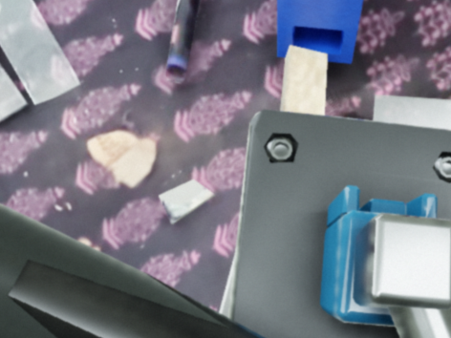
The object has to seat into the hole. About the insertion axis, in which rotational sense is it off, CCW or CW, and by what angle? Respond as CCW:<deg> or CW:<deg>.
CW:12.1
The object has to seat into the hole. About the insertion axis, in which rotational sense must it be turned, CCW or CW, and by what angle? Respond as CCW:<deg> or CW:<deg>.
CCW:12.1
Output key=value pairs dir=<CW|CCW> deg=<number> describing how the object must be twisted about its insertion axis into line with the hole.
dir=CCW deg=12.1
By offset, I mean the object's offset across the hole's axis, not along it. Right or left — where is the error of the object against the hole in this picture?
Left
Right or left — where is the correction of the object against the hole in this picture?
Right
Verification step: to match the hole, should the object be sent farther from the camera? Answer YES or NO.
NO
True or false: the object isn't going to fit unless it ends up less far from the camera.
True
